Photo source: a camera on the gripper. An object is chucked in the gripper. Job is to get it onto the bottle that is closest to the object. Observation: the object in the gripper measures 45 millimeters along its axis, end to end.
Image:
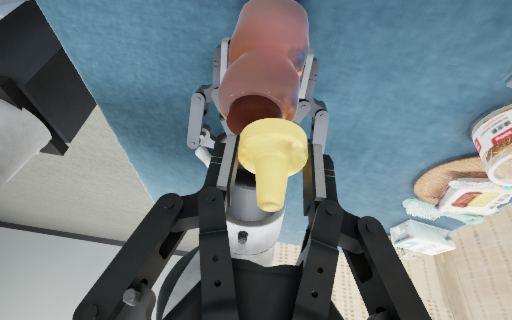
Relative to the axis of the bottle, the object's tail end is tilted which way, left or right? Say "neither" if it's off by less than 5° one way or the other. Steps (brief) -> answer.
Leading end at [273, 141]
30 mm back along its center line: [270, 183]
If it were straight, that would be at [267, 183]
The difference has a component of 2.8 px right
At about 1.8 px/mm, that's 2.8 / 1.8 = 1.6 mm
Its tail end leans asin(1.6 / 30) = 3° that way, so its leading end points left
Final answer: neither

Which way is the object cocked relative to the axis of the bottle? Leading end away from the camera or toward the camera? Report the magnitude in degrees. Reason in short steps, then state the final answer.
If it were straight, the object would be seen about 51° from end-on
It's seen about 50° from end-on
Its tail end leans 51 - 50 = 1° toward the camera, so its leading end points away from the camera
Final answer: 1° away

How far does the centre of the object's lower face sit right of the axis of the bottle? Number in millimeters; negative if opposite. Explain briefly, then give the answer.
Leading end at [273, 141], bottle at [253, 125]
Gap along the axis ≈ 14.6 mm
Pushed straight on, it lands at [275, 124]
Its miss has a component of 21.6 px right
Scale that way ≈ 1.52 px/mm
Offset = 21.6 / 1.52 = 14.2 mm
Final answer: 14.2

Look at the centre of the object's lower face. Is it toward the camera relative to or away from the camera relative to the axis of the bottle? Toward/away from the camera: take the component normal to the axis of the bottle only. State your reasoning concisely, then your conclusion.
Leading end at [273, 141], bottle at [253, 125]
Gap along the axis ≈ 14.6 mm
Pushed straight on, it lands at [275, 124]
Its miss has a component of 4.1 px toward the camera
Scale that way ≈ 1.03 px/mm
Offset = 4.1 / 1.03 = 4.0 mm
Final answer: toward

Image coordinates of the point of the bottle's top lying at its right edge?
[280, 129]

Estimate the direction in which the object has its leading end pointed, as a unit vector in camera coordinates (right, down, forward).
[0.08, -0.81, 0.58]

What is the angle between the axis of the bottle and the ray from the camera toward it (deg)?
48

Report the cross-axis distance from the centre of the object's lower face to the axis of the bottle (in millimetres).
14.8
